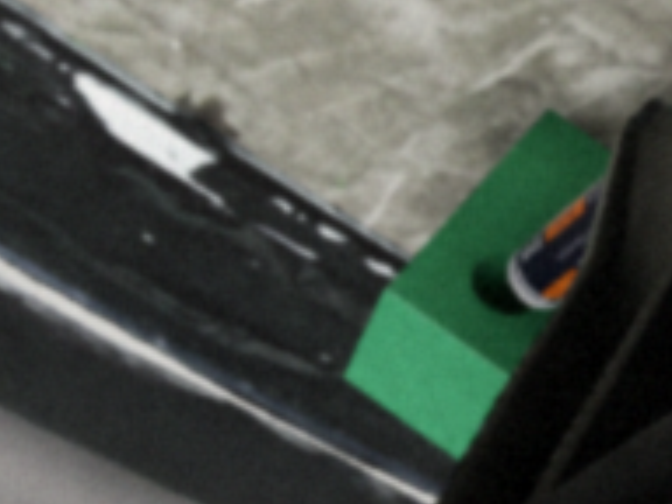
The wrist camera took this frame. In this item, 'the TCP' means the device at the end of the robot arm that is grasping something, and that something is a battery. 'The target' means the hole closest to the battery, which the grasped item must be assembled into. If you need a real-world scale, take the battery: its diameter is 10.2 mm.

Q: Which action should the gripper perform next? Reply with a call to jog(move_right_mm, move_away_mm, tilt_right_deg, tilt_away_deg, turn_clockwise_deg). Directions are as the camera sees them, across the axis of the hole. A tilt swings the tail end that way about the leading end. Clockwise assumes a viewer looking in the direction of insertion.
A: jog(-3.5, -2.0, -12, 3, 0)
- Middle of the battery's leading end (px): [535, 279]
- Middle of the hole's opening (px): [504, 285]
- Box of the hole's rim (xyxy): [471, 256, 538, 315]
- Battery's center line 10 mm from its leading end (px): [569, 251]
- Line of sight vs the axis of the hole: 41 degrees
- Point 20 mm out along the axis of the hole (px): [552, 205]
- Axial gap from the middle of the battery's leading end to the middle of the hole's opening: 2.6 mm
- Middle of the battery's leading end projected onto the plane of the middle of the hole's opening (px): [529, 289]
